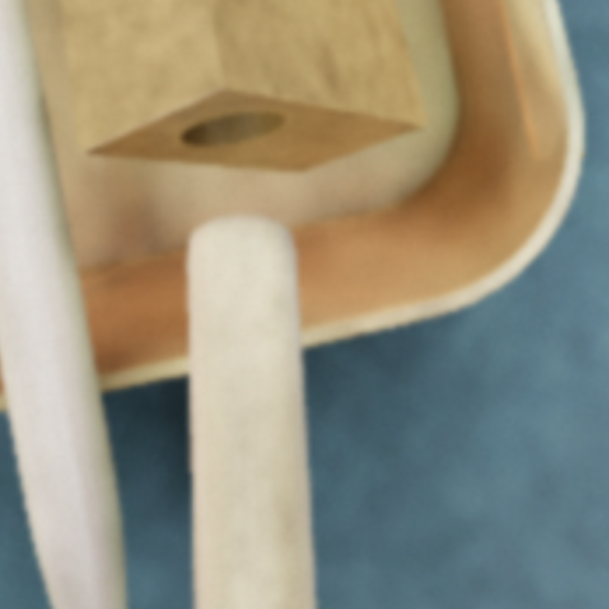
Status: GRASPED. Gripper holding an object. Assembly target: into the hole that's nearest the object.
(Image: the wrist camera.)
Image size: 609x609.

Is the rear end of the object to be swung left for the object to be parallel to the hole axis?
No
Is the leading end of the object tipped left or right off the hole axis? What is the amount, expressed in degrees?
8.7° right
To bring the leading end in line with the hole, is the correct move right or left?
Right
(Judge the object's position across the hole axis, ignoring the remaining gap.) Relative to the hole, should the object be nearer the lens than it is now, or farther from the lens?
Farther
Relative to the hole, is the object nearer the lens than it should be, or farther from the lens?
Nearer
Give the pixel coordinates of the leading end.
(240, 220)
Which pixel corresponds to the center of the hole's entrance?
(233, 129)
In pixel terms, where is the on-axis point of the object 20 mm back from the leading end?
(244, 368)
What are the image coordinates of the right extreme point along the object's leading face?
(288, 218)
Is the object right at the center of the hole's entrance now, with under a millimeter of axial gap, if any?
No
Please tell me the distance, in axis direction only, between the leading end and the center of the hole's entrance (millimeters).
16
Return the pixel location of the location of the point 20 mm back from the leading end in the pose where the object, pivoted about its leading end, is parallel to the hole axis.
(267, 365)
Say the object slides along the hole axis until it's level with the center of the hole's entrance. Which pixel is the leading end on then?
(220, 114)
